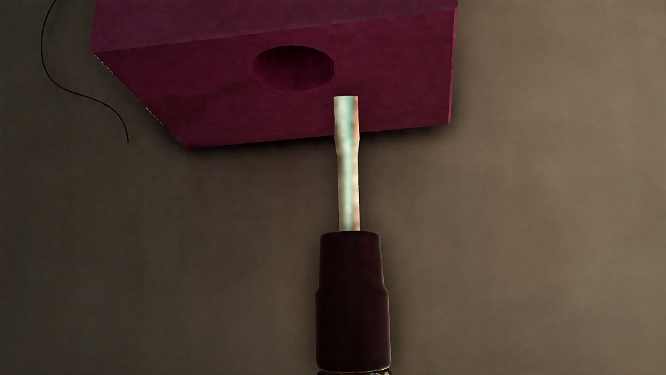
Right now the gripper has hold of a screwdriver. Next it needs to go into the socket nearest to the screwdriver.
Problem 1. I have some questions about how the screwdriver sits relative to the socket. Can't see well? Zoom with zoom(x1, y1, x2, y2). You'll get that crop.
zoom(110, 0, 480, 370)
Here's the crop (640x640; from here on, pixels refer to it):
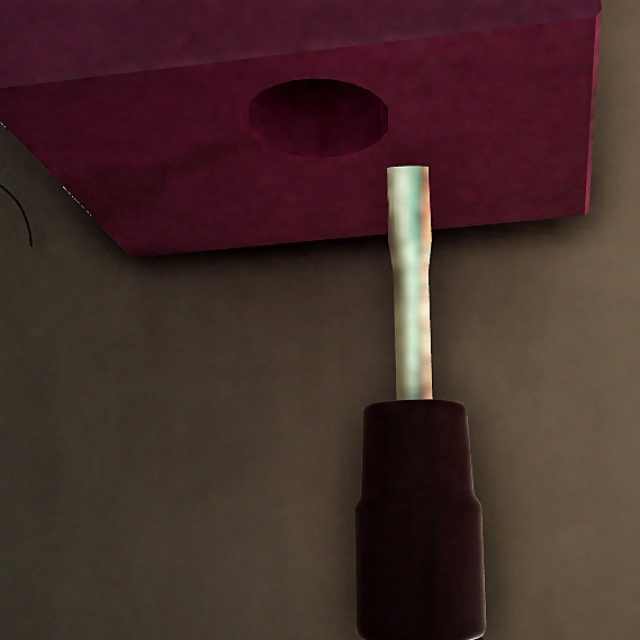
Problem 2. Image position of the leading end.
(407, 167)
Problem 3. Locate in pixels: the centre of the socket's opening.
(317, 120)
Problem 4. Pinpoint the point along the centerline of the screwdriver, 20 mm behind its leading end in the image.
(413, 381)
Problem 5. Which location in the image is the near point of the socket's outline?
(313, 78)
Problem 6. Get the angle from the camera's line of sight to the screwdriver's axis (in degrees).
71
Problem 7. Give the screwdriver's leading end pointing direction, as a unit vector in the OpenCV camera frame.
[-0.02, -0.98, 0.18]
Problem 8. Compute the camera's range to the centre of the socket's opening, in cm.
10.4 cm
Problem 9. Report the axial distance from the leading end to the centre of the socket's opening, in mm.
8.6
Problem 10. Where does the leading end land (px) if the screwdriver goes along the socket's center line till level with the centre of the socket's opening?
(404, 88)
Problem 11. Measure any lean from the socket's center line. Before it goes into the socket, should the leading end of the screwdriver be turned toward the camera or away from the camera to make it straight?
away
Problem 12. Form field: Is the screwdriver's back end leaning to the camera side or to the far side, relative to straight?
The back end leans 10° to the far side.
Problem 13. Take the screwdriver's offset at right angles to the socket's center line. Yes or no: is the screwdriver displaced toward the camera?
Yes
